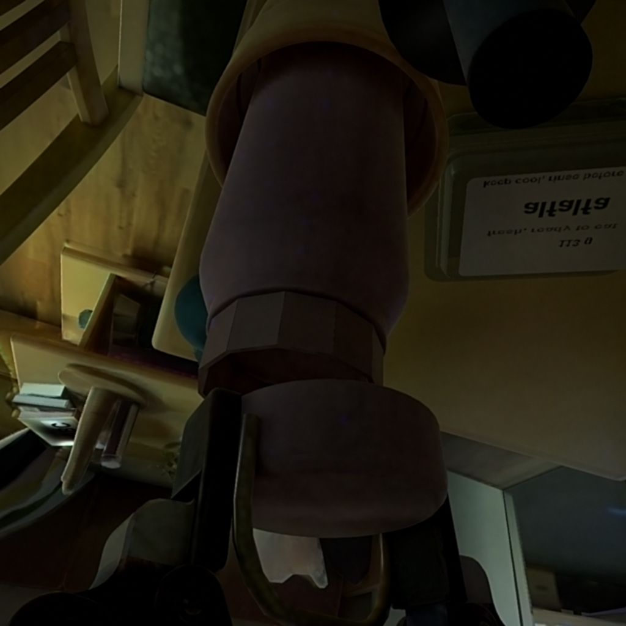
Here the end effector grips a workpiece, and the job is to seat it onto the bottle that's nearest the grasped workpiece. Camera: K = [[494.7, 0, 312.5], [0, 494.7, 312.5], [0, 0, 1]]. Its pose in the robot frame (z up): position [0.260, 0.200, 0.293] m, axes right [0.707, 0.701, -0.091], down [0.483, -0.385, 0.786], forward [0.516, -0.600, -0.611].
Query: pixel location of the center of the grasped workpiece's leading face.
(326, 434)
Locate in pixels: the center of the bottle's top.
(288, 397)
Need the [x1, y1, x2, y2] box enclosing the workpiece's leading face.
[215, 377, 438, 474]
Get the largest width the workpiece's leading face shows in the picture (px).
224 px
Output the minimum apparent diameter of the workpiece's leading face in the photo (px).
96 px
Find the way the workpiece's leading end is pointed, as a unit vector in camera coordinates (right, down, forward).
[0.01, -0.78, 0.62]
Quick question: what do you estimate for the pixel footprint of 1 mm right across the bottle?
3.5
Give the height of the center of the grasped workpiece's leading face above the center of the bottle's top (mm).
10.6 mm
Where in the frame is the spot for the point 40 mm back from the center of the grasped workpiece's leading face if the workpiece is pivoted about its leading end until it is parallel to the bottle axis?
(312, 604)
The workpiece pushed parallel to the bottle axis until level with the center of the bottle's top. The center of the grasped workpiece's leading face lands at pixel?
(329, 399)
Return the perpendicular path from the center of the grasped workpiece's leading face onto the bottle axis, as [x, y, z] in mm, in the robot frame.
[-7.8, -8.6, 0.0]
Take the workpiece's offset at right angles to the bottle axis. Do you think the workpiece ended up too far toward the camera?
Yes
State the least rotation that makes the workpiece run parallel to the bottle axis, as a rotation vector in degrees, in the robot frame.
[4, -3, 0]
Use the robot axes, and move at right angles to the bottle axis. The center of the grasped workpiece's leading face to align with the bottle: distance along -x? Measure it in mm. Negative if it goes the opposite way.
7.8
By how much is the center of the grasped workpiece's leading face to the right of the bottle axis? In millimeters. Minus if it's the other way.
11.5
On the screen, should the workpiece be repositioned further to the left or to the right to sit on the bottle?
It should be repositioned further to the left.
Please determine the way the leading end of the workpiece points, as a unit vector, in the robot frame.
[-0.05, -0.06, -1.00]
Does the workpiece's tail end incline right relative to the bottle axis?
yes
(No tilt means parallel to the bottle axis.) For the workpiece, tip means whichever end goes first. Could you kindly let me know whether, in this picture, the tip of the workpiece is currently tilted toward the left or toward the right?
The tip is tilted toward the left.
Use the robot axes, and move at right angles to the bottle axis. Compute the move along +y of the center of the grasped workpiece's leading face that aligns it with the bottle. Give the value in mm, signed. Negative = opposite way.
-8.6
